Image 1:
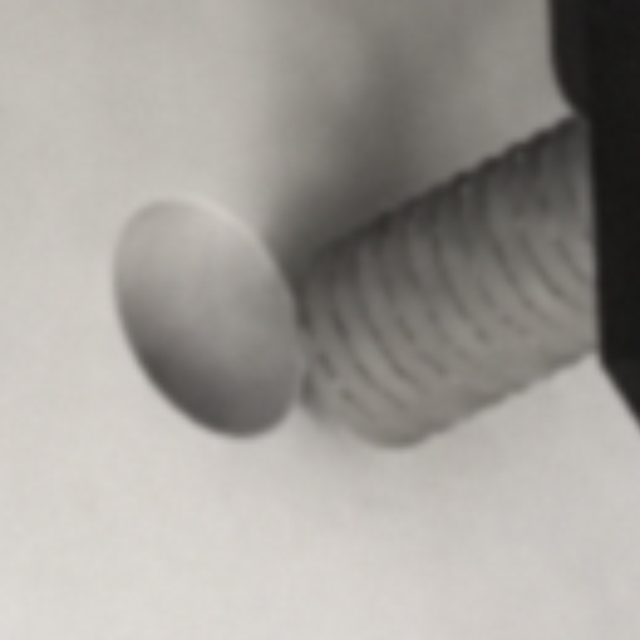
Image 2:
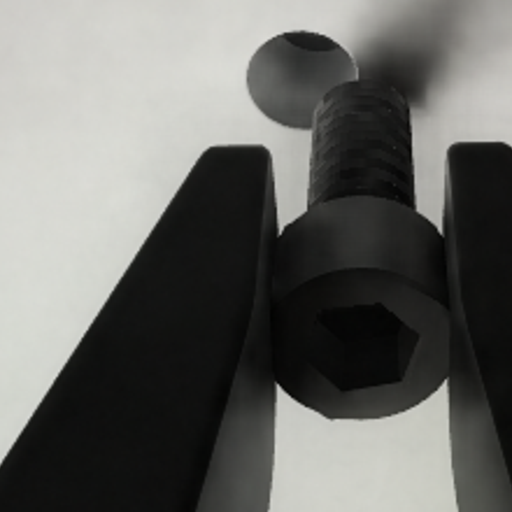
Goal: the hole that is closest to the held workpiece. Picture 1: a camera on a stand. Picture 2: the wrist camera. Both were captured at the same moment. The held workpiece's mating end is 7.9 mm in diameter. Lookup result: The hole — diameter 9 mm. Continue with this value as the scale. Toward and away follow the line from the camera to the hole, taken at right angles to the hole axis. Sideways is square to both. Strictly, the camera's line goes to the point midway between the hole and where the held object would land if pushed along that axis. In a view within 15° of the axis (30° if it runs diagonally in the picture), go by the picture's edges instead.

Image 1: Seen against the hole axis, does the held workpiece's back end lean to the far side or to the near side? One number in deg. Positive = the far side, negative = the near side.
3
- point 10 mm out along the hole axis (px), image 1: [400, 212]
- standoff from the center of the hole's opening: 2.4 mm
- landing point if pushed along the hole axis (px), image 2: [363, 103]
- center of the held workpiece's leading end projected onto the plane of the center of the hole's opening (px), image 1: [321, 371]
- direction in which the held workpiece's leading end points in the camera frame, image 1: [-0.70, 0.33, 0.64]
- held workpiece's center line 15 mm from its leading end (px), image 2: [361, 225]
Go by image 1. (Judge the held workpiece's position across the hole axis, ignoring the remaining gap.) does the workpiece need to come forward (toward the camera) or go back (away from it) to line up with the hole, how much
forward, 3.9 mm
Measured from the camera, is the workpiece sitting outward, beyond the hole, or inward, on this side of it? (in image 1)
Outward
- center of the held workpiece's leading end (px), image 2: [362, 118]
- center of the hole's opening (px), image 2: [302, 81]
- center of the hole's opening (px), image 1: [211, 315]
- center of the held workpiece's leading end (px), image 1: [366, 347]
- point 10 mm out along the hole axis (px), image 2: [290, 145]
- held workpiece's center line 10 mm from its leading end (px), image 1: [567, 243]
